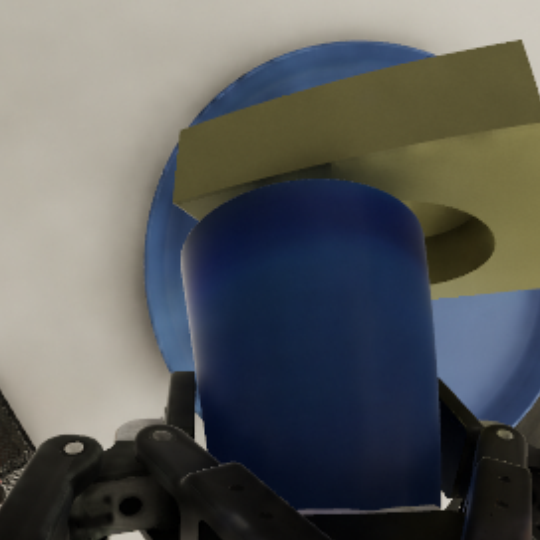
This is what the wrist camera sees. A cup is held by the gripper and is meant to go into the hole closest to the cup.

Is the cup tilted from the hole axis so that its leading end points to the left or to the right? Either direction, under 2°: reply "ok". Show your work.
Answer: Leading end at (303,259)
50 mm back along its center line: (321,415)
If it were straight, that would be at (299,423)
The difference has a component of 24.0 px to the right
At about 3.58 px/mm, that's 24.0 / 3.58 = 6.7 mm
Its rear end leans asin(6.7 / 50) = 8° that way, so its leading end points to the left
=> Left
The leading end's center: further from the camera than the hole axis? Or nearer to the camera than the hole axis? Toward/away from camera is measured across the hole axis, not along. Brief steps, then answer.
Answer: Leading end at (303,259), hole at (392,252)
Gap along the axis ≈ 15.9 mm
Pushed straight in, it lands at (303,214)
Its miss has a component of 39.0 px nearer to the camera
Scale that way ≈ 1.28 px/mm
Offset = 39.0 / 1.28 = 30.5 mm
=> Nearer
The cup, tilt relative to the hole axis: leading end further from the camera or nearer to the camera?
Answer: Further
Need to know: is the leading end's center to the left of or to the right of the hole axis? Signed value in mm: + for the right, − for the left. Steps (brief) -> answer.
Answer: Leading end at (303,259), hole at (392,252)
Gap along the axis ≈ 15.9 mm
Pushed straight in, it lands at (303,214)
Its miss has a component of 87.3 px to the left
Scale that way ≈ 2.92 px/mm
Offset = 87.3 / 2.92 = 29.9 mm
=> -29.9
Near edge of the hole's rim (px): (399,200)
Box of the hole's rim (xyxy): [289, 201, 494, 288]
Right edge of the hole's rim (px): (493,253)
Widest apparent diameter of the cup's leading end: 244 px
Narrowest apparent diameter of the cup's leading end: 138 px
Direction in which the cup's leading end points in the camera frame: [-0.02, -0.92, 0.40]
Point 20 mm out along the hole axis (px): (394,304)
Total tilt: 12°
